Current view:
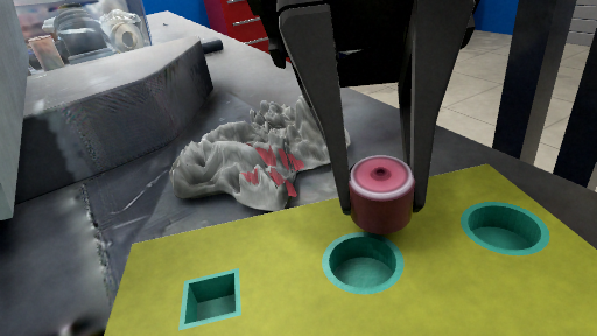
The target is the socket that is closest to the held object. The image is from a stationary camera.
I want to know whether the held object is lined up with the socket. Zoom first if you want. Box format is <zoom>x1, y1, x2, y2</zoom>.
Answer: <zoom>310, 130, 510, 330</zoom>
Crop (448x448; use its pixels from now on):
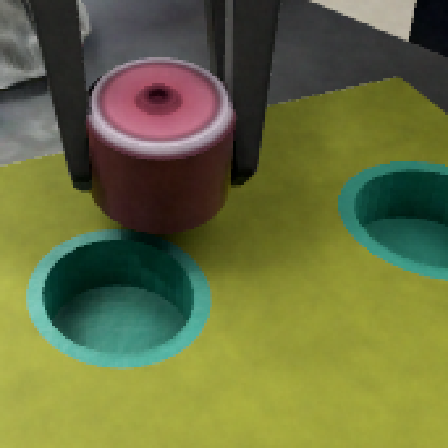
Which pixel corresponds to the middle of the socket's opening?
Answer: (116, 292)
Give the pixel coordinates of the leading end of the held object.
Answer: (157, 179)
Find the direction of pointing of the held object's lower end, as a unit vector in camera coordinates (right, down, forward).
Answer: [0.14, 0.76, 0.64]
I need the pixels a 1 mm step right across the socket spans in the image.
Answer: 5.7
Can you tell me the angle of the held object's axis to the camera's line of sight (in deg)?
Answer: 42
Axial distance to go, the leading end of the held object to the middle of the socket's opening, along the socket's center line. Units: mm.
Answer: 12 mm
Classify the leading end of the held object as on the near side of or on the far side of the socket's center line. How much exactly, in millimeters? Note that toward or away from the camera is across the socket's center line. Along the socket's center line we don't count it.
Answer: 17 mm to the far side
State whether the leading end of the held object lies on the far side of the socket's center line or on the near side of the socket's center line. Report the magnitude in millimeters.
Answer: 17 mm to the far side
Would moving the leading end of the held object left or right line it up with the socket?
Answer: Left
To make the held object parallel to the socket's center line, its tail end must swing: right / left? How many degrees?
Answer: 1° left
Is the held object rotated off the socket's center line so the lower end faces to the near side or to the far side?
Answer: Far side
